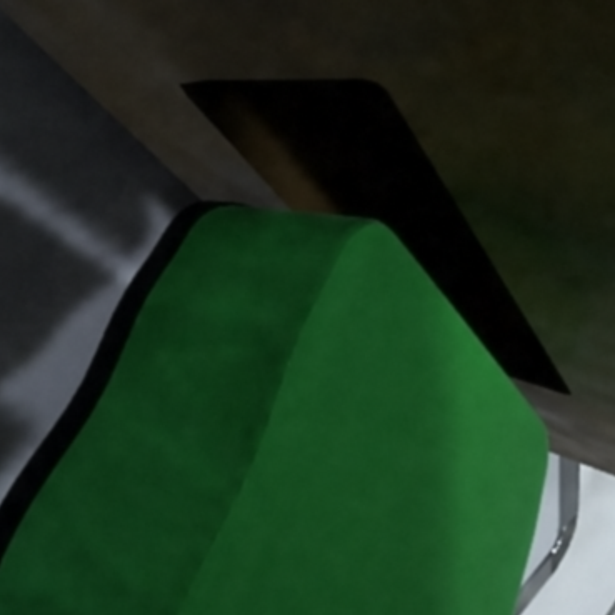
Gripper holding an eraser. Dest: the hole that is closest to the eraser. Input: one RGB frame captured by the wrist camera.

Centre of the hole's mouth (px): [404, 262]
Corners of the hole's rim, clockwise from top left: [164, 71], [382, 83], [574, 397], [416, 347]
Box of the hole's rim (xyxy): [164, 71, 574, 397]
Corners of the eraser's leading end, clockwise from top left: [198, 180], [383, 205], [554, 429], [411, 384]
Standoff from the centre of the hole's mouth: 4 mm
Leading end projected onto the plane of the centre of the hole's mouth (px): [413, 291]
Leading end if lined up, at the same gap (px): [390, 295]
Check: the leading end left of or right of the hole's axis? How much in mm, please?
Right, 2 mm
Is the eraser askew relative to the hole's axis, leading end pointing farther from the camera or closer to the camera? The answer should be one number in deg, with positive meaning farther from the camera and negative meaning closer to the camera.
1
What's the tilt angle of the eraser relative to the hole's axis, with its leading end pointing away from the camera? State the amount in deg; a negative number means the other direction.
1
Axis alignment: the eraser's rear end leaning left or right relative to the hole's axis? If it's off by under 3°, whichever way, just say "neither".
neither
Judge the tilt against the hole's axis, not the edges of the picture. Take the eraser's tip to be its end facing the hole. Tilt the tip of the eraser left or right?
Right
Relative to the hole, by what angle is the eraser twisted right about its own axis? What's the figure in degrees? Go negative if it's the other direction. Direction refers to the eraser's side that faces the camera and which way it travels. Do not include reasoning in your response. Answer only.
-1
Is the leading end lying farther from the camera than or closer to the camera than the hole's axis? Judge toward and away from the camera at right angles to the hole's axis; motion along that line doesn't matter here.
Farther
